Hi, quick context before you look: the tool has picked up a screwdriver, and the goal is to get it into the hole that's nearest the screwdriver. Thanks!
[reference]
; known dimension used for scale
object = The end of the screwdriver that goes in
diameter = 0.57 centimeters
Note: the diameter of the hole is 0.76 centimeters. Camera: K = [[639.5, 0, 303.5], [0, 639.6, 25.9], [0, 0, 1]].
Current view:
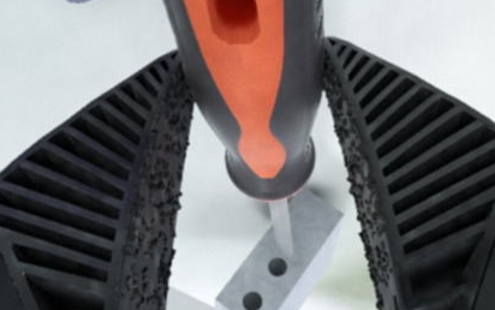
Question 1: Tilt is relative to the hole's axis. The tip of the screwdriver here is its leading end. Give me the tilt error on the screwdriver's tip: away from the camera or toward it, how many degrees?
Away from the camera, 8.3°
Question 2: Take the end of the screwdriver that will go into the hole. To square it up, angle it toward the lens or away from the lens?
Toward the lens
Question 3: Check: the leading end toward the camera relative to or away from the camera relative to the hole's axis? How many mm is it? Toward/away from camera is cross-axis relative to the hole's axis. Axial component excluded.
Away, 1.3 mm
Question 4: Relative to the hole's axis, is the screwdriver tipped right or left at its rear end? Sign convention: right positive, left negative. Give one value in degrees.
-4.8
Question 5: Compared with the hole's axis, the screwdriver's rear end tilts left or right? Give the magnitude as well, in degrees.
Left, 4.8°
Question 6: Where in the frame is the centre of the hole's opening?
x=277, y=267
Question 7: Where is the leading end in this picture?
x=286, y=256
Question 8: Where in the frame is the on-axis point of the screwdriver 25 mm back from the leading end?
x=283, y=237
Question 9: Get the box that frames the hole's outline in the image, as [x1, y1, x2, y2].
[268, 257, 287, 276]
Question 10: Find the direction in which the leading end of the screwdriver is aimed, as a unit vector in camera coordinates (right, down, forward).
[0.02, 0.57, 0.82]
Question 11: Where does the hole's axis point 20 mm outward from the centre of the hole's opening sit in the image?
x=280, y=246
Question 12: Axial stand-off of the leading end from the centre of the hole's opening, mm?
8.0 mm
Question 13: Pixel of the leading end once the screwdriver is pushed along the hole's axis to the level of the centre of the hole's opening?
x=285, y=264
